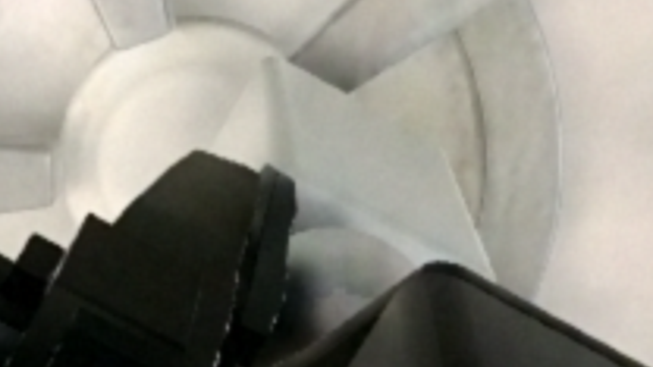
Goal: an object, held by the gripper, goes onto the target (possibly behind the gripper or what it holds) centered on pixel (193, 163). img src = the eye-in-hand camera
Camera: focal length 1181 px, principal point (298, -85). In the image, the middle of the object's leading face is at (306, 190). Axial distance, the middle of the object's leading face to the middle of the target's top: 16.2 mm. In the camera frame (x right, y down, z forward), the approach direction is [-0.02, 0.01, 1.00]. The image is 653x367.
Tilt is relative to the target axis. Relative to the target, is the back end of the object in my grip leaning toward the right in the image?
Yes

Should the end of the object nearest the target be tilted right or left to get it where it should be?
right

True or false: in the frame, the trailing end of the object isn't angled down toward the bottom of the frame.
False

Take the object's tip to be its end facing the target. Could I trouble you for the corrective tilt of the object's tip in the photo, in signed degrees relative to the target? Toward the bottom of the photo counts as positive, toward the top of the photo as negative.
+4°

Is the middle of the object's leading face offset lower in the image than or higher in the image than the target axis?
lower

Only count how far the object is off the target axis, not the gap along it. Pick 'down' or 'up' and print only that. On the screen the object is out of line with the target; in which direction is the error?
down

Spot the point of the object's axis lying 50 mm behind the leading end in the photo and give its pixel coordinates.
(329, 317)

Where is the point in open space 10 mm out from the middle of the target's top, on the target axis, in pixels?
(189, 175)

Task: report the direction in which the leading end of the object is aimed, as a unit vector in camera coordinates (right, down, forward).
[-0.05, -0.06, 1.00]

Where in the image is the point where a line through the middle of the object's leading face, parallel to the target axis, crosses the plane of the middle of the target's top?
(304, 169)

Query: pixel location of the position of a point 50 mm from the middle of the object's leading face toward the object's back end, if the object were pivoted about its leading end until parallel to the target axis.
(316, 286)
